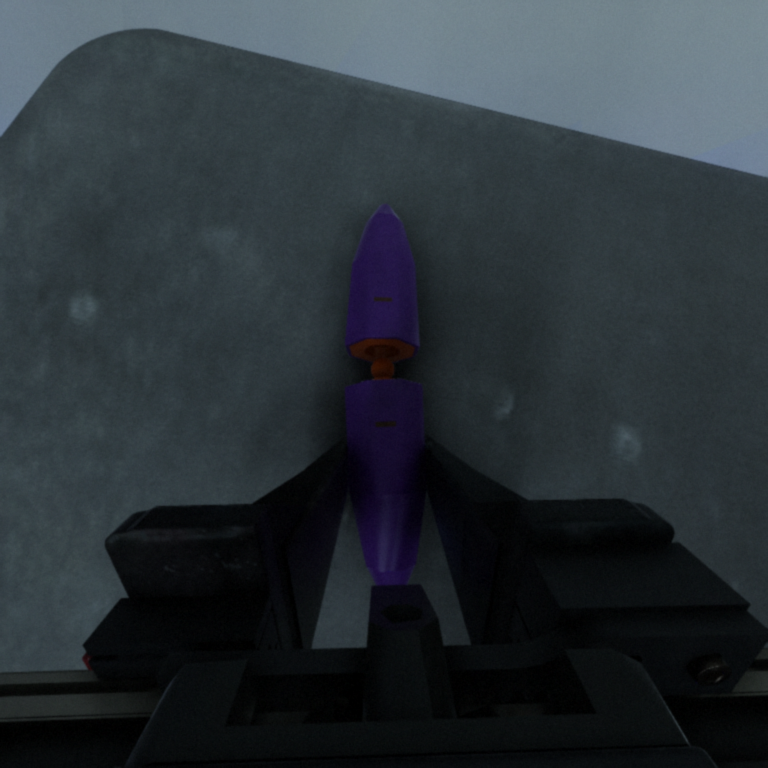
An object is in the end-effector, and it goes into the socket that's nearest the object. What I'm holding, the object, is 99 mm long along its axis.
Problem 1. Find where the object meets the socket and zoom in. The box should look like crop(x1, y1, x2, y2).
crop(320, 300, 450, 430)
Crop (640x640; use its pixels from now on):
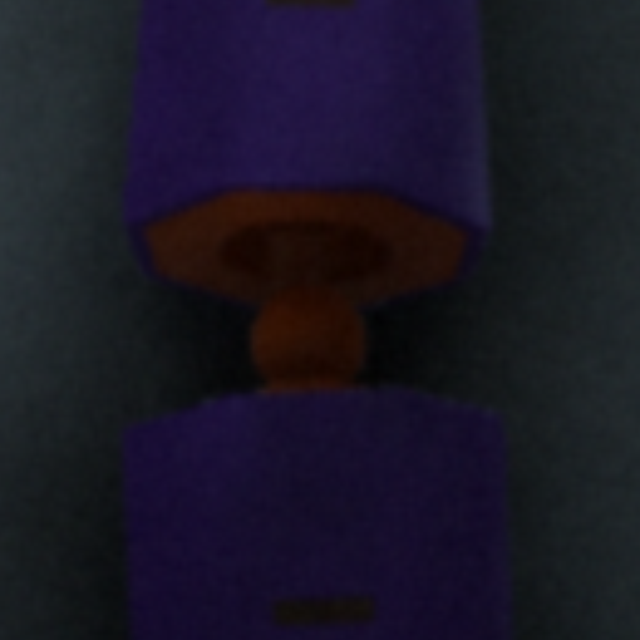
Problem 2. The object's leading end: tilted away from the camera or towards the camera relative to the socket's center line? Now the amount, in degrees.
1° away
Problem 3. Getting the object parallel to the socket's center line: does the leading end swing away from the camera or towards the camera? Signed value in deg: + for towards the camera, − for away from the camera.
1
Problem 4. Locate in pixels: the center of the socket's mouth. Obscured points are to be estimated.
[306, 253]
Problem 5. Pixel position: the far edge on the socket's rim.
[305, 281]
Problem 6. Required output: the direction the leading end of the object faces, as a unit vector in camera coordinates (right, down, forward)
[-0.04, -0.97, 0.25]
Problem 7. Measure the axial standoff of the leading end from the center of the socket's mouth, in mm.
3.4
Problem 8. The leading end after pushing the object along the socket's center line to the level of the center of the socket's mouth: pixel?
[306, 254]
